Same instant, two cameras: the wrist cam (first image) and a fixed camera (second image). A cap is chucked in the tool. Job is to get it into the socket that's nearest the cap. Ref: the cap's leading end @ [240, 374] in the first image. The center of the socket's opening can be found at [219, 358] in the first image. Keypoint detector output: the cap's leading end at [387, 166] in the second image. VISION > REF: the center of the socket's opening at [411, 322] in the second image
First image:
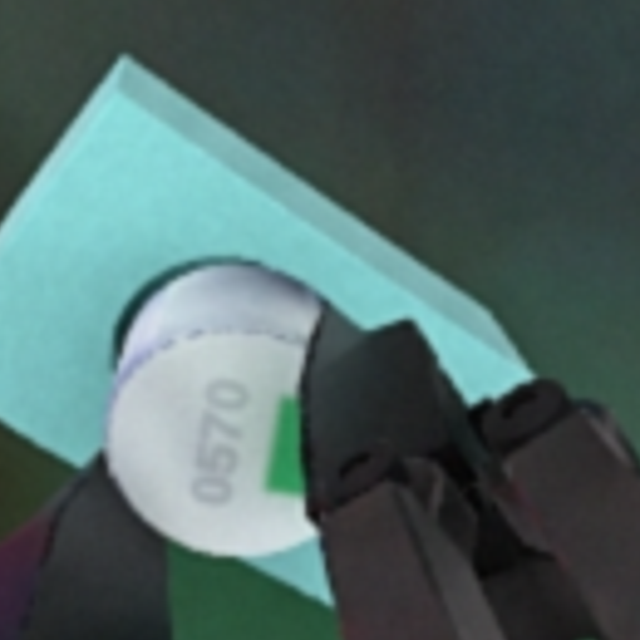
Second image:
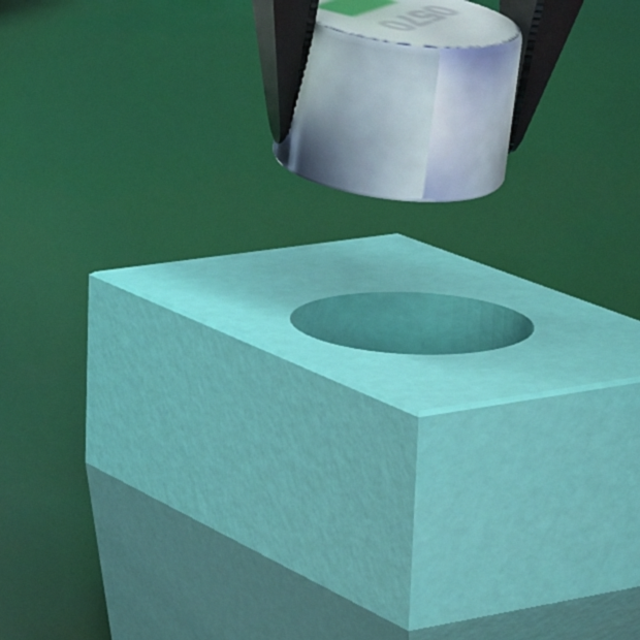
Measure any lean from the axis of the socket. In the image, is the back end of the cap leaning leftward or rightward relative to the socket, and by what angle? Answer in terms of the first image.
Leftward, 6.1°
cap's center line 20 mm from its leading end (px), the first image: [233, 443]
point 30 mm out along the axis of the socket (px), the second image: [421, 115]
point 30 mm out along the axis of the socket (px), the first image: [232, 454]
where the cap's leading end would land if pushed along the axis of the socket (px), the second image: [380, 336]
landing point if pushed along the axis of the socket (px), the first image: [229, 304]
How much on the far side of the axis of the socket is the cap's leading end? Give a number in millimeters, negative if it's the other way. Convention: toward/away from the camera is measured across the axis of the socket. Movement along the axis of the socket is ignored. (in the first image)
-9.0
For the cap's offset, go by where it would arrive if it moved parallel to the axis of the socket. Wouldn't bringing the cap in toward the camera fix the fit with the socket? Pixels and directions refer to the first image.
No
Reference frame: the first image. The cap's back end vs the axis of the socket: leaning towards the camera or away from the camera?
towards
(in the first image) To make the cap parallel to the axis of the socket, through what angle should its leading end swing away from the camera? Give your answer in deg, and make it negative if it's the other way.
-2.9
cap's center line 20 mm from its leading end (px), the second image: [407, 26]
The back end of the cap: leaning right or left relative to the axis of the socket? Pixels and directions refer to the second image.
right
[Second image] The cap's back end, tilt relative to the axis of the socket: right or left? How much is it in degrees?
right, 5.4°
